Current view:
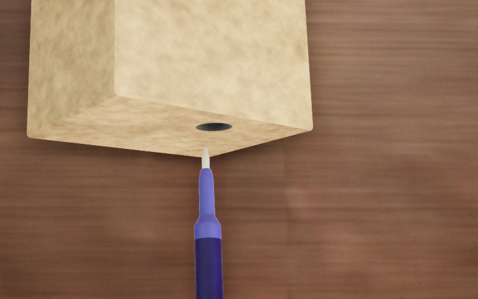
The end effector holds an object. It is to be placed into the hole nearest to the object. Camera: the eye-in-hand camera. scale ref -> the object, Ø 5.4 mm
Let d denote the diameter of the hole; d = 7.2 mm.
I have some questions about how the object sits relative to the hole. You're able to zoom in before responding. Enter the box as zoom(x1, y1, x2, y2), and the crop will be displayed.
zoom(130, 70, 310, 250)
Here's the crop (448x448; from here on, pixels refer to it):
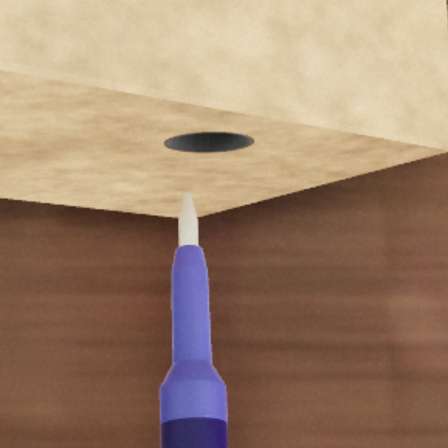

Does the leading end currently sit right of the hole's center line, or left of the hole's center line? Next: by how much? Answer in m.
0.0020 m left

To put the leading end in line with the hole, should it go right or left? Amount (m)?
0.0020 m right

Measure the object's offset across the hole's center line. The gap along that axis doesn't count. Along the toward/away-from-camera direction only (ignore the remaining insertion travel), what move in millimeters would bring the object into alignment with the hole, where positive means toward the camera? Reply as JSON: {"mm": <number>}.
{"mm": -2.7}

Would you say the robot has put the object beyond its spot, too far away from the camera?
No

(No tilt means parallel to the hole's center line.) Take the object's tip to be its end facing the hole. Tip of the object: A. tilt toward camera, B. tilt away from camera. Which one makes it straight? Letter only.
A

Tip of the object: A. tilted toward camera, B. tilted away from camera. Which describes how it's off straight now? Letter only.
B
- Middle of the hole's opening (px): [209, 142]
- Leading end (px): [187, 193]
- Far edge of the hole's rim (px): [209, 151]
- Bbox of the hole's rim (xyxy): [168, 132, 249, 151]
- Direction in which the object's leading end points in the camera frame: [-0.05, -0.93, 0.38]
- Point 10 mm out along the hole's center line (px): [212, 255]
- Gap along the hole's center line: 0.0050 m
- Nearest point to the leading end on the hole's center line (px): [210, 199]
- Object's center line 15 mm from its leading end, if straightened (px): [192, 370]
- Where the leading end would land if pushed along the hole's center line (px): [185, 135]
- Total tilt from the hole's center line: 11°
